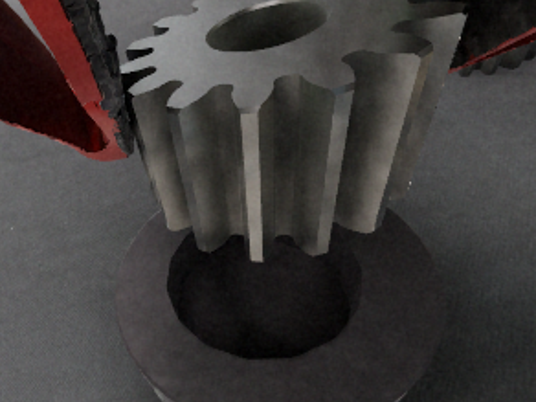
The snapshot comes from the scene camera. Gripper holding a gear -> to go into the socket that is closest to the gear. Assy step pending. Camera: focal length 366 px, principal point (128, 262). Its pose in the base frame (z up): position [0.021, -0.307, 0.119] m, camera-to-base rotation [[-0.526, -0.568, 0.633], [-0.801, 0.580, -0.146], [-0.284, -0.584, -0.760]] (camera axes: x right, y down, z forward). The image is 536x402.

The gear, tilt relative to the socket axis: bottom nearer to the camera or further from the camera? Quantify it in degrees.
nearer, 3°

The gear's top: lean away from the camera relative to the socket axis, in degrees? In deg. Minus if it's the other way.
3

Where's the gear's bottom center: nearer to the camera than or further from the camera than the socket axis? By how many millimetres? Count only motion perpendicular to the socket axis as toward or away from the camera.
further, 3 mm

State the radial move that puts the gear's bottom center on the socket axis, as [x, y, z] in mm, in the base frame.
[-0.6, 4.1, 0.0]

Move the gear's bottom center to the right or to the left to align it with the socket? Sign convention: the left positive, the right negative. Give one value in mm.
2

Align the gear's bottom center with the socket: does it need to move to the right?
no

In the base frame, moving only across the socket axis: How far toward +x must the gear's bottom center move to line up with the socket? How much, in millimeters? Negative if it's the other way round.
-1

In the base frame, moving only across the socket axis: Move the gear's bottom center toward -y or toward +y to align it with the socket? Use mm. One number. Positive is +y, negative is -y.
4
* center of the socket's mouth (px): (256, 272)
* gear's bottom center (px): (267, 173)
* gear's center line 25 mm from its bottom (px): (265, 24)
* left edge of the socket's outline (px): (167, 272)
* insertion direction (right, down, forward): [0.28, 0.58, 0.76]
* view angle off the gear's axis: 52°
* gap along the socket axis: 27 mm
